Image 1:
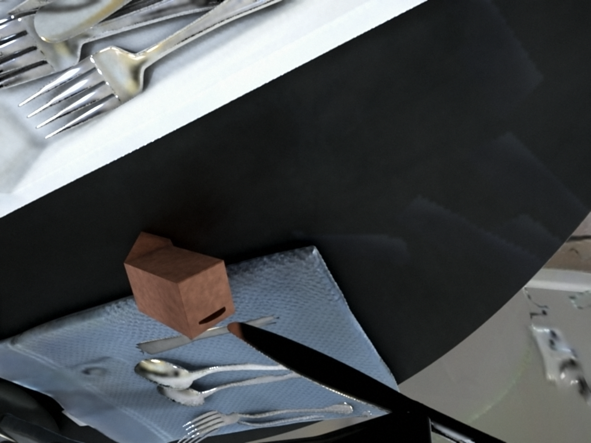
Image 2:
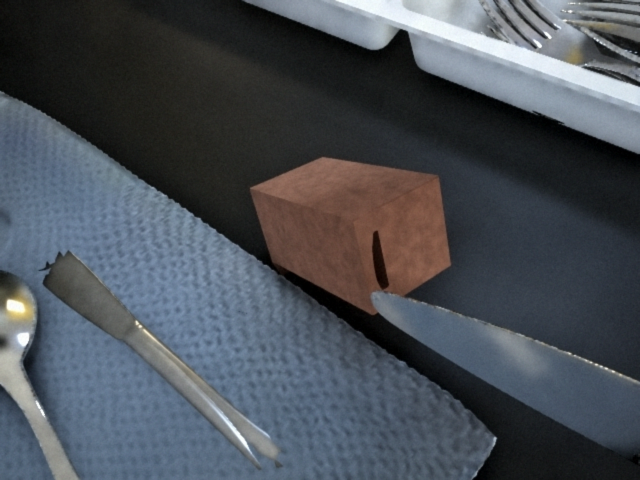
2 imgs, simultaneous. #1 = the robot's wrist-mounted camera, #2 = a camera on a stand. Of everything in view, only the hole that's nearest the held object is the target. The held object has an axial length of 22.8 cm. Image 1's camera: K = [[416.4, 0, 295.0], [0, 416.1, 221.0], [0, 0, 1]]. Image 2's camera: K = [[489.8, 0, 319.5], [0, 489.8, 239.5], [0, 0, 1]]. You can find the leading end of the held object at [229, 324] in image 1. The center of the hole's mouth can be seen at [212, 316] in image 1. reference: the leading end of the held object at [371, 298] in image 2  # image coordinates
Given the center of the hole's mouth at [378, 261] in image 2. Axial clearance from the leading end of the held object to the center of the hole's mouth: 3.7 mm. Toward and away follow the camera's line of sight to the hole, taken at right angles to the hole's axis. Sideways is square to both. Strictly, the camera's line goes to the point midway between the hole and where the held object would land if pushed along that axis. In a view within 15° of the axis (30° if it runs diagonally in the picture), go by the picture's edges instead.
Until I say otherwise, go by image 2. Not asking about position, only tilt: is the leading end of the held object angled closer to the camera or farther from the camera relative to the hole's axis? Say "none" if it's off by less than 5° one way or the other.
none
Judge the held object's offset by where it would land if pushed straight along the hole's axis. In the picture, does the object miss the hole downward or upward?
It misses downward in the picture.
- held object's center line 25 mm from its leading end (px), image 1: [258, 338]
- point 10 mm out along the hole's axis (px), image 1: [223, 321]
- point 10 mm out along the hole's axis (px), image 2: [403, 271]
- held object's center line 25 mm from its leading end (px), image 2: [439, 332]
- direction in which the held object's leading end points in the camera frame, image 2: [-0.55, -0.22, 0.81]
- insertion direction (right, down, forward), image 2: [-0.56, -0.22, 0.80]
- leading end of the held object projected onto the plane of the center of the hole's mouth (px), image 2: [363, 294]
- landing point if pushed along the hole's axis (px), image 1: [225, 322]
